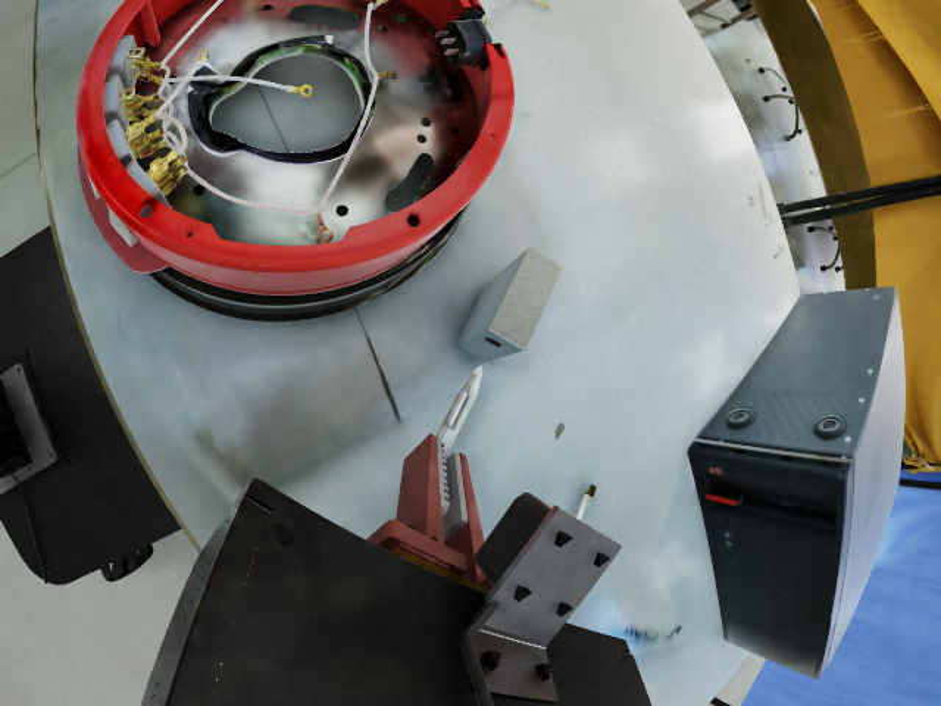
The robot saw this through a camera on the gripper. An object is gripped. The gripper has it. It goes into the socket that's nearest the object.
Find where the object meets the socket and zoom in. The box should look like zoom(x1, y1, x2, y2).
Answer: zoom(410, 300, 560, 450)
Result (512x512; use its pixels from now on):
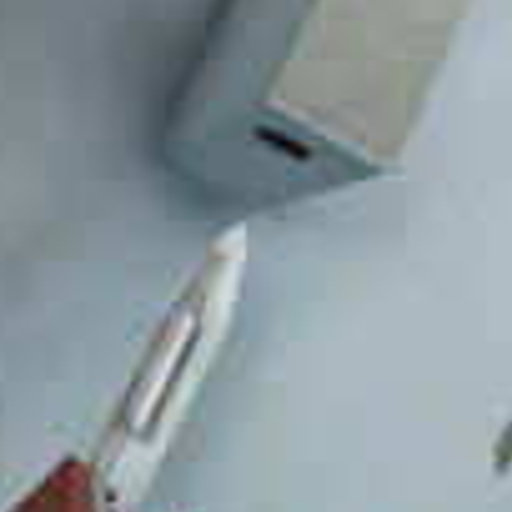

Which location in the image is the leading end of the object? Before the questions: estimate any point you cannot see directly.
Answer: [242, 225]

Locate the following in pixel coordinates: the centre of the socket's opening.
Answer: [283, 143]

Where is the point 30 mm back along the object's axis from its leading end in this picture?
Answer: [148, 409]

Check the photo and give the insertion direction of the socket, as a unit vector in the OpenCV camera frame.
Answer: [0.44, -0.87, 0.23]

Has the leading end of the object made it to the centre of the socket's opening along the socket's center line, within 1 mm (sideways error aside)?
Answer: no

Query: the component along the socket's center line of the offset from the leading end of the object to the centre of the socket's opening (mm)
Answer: 13.2 mm

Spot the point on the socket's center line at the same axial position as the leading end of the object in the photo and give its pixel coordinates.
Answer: [243, 225]

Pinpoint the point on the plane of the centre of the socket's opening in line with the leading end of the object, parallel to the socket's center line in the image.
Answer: [283, 144]

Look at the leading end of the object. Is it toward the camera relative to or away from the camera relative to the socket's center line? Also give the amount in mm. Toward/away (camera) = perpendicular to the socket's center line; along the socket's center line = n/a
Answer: Hard to tell from this view: somewhere between 9.0 mm toward and 3.0 mm away. I'd look again from closer, or from another side.
